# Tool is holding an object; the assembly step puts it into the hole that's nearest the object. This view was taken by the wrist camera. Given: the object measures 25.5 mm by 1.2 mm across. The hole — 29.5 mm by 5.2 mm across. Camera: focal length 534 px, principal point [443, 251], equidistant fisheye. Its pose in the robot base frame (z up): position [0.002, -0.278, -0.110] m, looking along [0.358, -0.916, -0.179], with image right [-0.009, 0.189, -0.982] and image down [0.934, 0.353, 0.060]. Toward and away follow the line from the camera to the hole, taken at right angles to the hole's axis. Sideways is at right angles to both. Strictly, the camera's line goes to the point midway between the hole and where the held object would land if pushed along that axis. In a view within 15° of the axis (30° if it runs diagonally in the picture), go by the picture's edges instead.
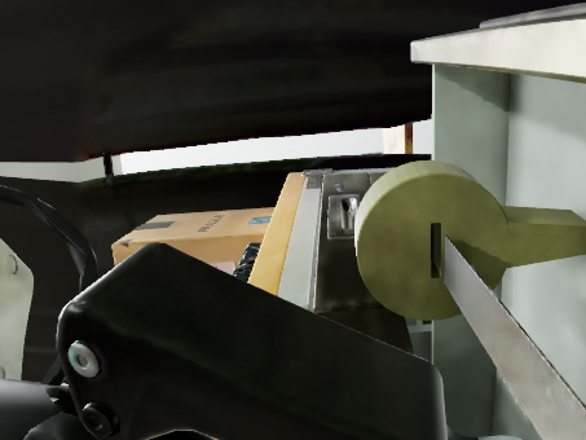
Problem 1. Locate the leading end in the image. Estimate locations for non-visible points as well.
[445, 259]
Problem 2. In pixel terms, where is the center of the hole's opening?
[435, 250]
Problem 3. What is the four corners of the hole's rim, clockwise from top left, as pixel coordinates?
[430, 223], [441, 222], [441, 277], [431, 278]
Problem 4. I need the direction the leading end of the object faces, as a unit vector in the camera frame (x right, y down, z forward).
[-0.23, -0.32, 0.92]
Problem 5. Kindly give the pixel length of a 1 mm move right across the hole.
2.0
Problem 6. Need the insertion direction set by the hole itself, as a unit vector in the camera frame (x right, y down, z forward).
[-0.19, -0.35, 0.92]
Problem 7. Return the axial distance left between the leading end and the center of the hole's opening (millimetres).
3.4 mm
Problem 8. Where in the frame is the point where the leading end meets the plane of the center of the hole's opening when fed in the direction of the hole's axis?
[444, 256]
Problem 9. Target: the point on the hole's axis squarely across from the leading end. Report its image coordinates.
[437, 253]
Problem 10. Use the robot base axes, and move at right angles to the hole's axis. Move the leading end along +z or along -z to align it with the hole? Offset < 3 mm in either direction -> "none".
+z
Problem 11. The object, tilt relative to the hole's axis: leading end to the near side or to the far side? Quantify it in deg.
Far side, 1°
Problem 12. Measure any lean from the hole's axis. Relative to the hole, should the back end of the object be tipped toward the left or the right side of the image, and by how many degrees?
Toward the left side, 3 degrees
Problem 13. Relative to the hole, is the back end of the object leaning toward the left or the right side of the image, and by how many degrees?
Toward the right side, 3 degrees
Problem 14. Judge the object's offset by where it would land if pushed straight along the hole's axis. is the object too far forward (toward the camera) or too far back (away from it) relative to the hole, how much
too far back, 4.8 mm
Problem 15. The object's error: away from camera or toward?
Away from the camera.
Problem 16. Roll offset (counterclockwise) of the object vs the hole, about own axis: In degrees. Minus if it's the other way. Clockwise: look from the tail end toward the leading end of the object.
-2
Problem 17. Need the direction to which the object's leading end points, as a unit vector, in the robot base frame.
[0.04, -1.00, 0.04]
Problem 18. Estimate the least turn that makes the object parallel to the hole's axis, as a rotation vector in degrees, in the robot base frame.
[2, 0, -2]
